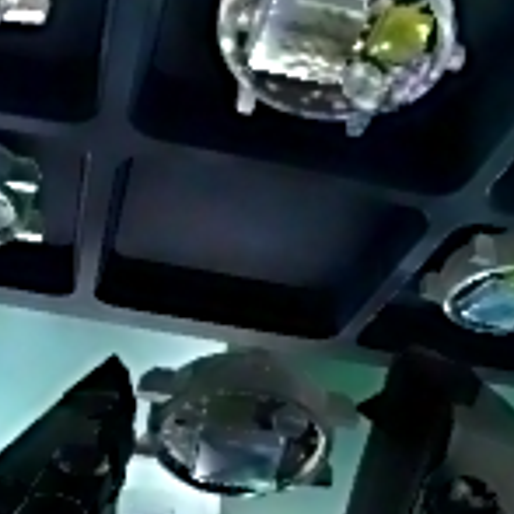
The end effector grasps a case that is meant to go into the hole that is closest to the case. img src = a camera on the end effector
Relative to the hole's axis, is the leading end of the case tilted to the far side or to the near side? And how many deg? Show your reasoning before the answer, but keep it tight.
If it were straight, the case would be seen about 71° from end-on
It's seen about 49° from end-on
Its back end leans 71 - 49 = 22° to the near side, so its leading end points to the far side
=> Far side, 22 degrees
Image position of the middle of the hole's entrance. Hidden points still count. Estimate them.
[246, 263]
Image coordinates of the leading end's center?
[242, 410]
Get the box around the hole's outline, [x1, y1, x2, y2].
[93, 150, 440, 342]
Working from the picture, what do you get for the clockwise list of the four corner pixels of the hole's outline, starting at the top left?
[121, 150], [440, 214], [331, 342], [93, 302]
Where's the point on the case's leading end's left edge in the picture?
[153, 403]
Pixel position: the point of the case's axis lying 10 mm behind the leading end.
[239, 448]
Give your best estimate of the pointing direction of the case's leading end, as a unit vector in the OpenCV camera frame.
[0.09, -0.64, 0.76]
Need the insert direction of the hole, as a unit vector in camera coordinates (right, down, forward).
[0.09, -0.88, 0.47]
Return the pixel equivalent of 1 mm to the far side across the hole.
2.3
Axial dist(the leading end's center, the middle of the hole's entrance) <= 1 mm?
No
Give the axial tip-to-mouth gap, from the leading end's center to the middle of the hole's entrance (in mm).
32.1 mm
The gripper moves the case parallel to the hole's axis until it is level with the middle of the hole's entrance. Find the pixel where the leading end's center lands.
[251, 273]
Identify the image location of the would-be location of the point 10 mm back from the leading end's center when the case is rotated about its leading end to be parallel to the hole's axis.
[238, 457]
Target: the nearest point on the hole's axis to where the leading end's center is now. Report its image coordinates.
[236, 403]
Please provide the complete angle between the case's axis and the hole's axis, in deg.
21 degrees
